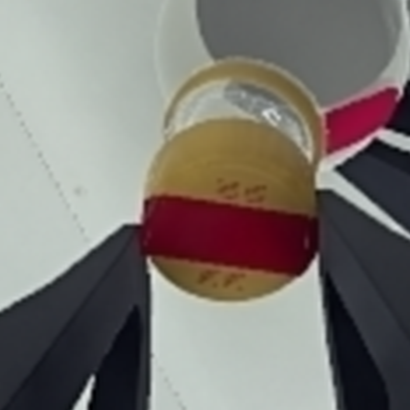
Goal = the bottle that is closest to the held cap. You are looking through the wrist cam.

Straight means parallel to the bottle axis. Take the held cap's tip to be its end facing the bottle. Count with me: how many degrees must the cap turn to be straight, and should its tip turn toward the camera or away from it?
4 degrees, toward the camera.
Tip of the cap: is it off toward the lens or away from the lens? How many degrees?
Away from the lens, 4°
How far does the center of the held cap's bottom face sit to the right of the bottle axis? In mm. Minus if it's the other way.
1.8
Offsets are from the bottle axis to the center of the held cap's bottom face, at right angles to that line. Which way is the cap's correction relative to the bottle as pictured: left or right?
Left
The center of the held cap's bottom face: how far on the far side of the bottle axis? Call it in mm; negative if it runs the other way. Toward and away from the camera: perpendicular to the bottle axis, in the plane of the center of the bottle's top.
-1.1
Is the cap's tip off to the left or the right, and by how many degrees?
The left, 12°
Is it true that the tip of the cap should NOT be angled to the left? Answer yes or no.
yes
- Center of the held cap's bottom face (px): (230, 193)
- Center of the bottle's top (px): (225, 178)
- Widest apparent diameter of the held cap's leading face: 171 px
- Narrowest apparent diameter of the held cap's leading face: 144 px
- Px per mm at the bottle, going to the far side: 4.7
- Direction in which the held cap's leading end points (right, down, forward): [0.06, -0.56, 0.82]
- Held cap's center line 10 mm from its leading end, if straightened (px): (217, 225)
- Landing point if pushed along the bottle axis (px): (237, 177)
